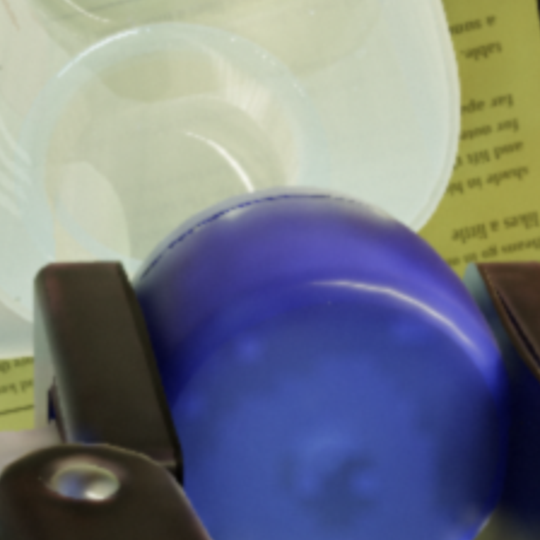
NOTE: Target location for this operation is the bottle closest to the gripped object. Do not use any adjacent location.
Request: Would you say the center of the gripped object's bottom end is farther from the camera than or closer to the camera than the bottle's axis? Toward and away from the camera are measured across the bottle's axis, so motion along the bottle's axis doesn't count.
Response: closer

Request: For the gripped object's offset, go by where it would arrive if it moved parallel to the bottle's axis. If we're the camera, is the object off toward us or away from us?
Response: toward us

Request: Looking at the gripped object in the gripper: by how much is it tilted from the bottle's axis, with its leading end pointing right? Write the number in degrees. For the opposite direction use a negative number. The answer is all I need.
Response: -7

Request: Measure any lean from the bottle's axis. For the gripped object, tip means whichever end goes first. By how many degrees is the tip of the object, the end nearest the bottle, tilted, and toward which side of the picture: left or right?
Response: 7° to the left

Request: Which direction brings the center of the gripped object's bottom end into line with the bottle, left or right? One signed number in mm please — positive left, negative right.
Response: 9.2

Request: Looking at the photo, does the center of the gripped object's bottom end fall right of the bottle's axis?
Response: yes

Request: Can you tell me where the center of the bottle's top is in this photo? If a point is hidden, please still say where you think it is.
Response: [171, 247]

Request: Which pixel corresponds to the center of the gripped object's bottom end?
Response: [279, 342]

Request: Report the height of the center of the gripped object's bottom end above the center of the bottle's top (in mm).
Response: 28.1 mm

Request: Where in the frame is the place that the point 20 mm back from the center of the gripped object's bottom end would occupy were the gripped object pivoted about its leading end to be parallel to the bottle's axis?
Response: [291, 459]

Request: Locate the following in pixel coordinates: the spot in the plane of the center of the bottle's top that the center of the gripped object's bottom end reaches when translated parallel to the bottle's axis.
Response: [265, 212]
